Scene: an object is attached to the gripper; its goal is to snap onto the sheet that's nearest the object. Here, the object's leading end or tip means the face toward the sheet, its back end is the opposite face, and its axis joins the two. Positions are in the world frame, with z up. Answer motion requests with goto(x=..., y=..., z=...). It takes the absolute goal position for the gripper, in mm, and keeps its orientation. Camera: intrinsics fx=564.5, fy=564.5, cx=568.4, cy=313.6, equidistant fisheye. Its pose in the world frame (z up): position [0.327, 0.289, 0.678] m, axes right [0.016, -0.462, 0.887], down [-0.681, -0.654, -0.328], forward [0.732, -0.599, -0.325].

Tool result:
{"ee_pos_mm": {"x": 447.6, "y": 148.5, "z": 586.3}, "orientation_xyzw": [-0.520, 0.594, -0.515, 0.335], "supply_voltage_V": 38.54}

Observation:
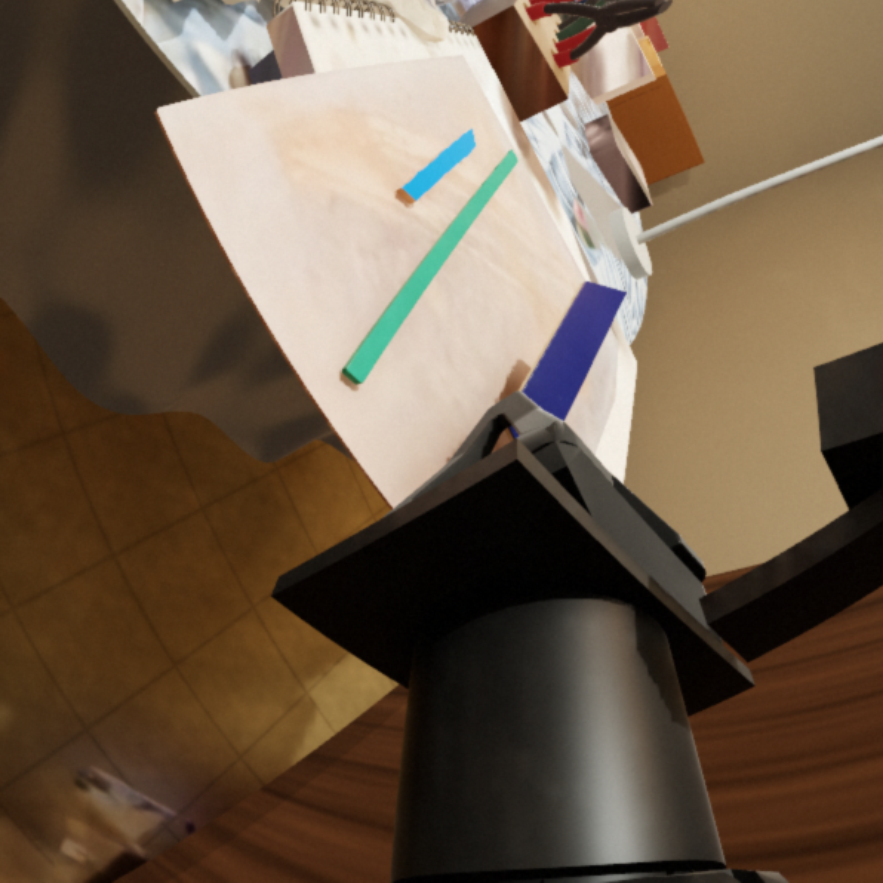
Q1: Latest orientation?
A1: [-0.520, 0.594, -0.515, 0.335]
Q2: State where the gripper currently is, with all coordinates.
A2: {"x": 447.6, "y": 148.5, "z": 586.3}
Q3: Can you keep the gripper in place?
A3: goto(x=447.6, y=148.5, z=586.3)
